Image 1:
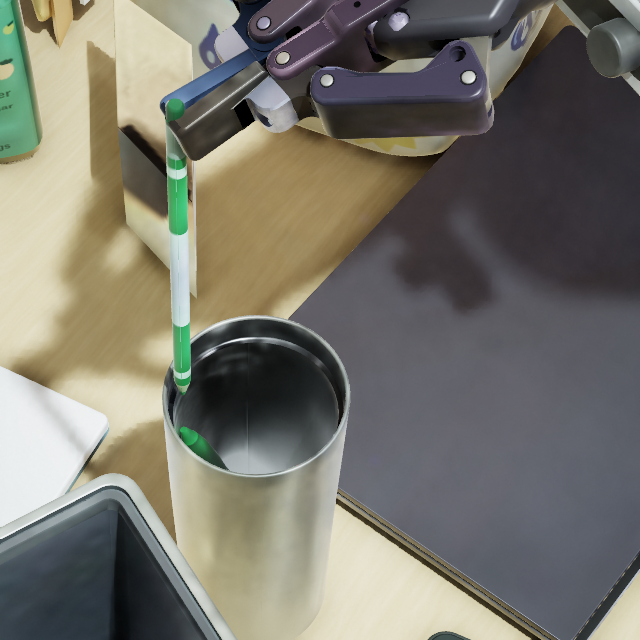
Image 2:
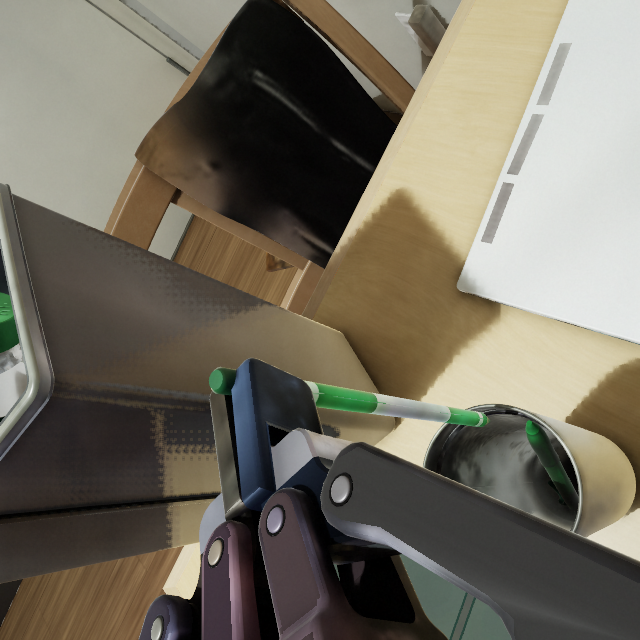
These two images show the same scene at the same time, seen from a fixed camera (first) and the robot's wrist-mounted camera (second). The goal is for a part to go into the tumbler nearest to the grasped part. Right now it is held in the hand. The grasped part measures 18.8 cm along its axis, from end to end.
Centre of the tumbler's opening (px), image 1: (256, 394)
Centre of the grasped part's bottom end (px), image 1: (182, 393)
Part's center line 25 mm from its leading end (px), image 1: (182, 361)
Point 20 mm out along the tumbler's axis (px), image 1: (256, 369)
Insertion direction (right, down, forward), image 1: [-0.03, 0.55, 0.83]
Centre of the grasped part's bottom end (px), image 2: (488, 420)
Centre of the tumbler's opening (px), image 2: (494, 484)
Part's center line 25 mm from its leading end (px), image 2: (470, 418)
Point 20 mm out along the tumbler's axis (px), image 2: (480, 485)
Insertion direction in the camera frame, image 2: [0.60, 0.21, 0.77]
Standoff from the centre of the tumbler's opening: 0.2 mm
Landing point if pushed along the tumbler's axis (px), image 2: (488, 420)
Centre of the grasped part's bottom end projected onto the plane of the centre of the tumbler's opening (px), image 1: (182, 394)
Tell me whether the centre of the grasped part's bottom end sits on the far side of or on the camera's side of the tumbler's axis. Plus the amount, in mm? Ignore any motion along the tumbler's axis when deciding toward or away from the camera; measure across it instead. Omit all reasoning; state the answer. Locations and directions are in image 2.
3.1 mm to the far side
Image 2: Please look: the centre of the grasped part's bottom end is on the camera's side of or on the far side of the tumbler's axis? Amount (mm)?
3.1 mm to the far side
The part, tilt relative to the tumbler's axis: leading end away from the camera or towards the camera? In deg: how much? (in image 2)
0 degrees
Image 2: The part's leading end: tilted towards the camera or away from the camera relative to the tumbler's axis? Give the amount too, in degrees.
0 degrees
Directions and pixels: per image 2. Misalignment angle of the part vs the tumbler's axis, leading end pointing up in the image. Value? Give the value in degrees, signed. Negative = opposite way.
1
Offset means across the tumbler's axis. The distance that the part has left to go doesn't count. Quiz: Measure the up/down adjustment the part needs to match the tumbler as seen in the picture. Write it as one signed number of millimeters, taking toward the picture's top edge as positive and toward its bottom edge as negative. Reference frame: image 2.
-30.7 mm
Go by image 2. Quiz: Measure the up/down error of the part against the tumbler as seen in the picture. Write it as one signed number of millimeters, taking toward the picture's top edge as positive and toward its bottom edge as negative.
+30.7 mm
